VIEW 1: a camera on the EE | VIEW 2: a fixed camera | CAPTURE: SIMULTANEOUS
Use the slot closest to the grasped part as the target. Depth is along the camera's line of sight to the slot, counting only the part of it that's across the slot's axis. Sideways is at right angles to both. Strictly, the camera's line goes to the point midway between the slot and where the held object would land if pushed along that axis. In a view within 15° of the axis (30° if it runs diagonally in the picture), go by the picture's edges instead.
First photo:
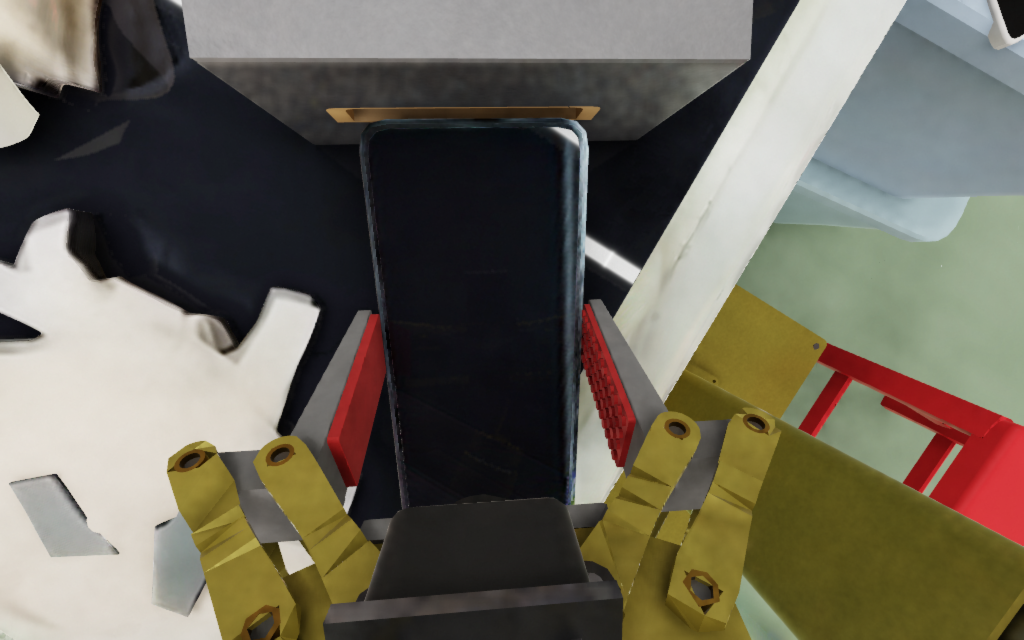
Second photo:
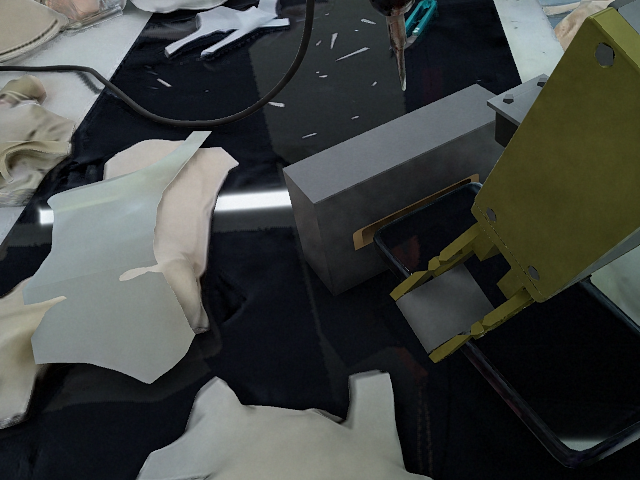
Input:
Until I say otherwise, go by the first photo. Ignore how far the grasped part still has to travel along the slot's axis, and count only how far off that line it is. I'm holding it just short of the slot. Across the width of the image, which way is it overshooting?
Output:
To the right.
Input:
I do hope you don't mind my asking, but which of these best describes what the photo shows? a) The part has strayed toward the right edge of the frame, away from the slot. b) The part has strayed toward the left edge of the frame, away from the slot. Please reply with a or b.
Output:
a
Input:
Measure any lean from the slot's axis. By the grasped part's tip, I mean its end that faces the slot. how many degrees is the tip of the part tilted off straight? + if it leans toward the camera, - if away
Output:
+5°
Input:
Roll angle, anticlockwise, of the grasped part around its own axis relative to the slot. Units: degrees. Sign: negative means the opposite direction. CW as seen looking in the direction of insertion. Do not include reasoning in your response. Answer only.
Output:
2
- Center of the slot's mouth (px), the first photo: (467, 114)
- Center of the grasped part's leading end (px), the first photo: (474, 120)
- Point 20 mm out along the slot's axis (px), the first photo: (470, 176)
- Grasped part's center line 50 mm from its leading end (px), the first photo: (480, 267)
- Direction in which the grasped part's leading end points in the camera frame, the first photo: [-0.03, -0.97, -0.24]
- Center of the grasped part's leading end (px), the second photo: (422, 210)
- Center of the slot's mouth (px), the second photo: (418, 210)
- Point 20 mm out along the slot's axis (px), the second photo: (437, 228)
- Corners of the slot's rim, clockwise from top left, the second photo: (361, 230), (471, 176), (471, 192), (363, 245)
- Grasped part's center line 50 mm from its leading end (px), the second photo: (475, 263)
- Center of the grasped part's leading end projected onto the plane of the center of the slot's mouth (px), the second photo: (421, 208)
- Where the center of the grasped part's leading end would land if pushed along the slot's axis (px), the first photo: (473, 114)
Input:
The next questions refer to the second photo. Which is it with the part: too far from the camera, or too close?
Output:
Too far from the camera, 1.0 mm.
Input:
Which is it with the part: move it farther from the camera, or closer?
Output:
Move it closer to the camera, 1.0 mm.
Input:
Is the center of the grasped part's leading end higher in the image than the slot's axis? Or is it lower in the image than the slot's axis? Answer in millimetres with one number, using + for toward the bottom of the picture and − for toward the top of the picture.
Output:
-1.9
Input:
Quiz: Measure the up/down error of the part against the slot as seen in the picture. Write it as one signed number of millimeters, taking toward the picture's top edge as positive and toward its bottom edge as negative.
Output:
+1.9 mm
